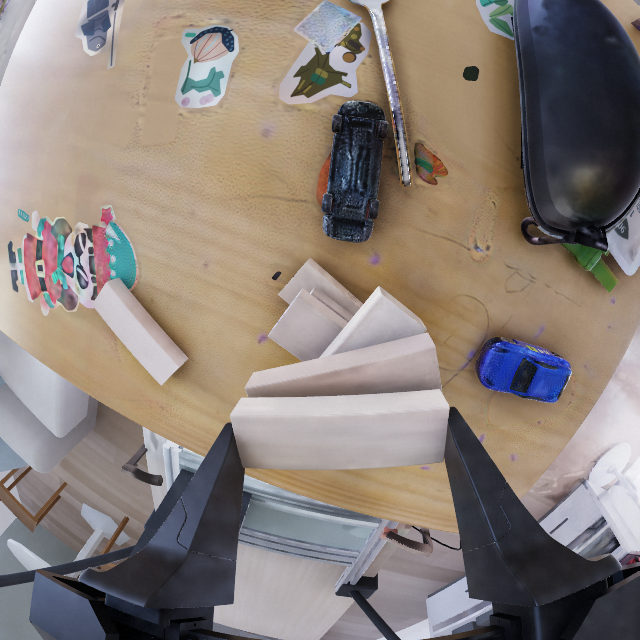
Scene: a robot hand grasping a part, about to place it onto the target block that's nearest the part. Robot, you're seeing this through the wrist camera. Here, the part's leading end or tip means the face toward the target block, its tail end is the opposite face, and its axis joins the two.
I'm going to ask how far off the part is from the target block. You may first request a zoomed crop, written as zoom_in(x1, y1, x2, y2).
zoom_in(180, 250, 530, 600)
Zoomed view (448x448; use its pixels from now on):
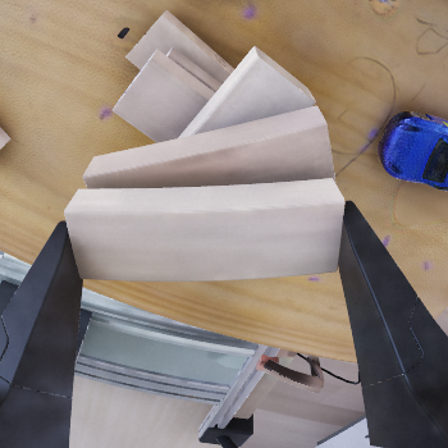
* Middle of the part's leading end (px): (206, 221)
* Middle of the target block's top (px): (209, 187)
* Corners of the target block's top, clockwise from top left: (80, 175), (327, 120), (338, 193), (108, 238)
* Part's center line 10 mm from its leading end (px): (205, 239)
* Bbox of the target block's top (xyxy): [80, 120, 338, 238]
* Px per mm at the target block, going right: 3.3
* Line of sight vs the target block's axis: 31.6 degrees
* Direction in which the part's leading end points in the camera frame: [0.08, -0.24, 0.97]
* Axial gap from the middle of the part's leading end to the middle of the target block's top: 5.1 mm
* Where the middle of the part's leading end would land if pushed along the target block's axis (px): (206, 211)

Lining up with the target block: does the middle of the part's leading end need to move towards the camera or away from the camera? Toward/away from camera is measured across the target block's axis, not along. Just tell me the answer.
Towards

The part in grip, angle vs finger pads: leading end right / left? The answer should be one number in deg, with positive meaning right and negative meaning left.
-0.1

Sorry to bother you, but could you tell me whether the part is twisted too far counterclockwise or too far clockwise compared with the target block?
Clockwise

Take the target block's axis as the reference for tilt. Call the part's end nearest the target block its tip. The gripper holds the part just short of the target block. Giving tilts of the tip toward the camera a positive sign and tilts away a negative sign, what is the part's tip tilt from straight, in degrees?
-4.5°
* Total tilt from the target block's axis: 4.5 degrees
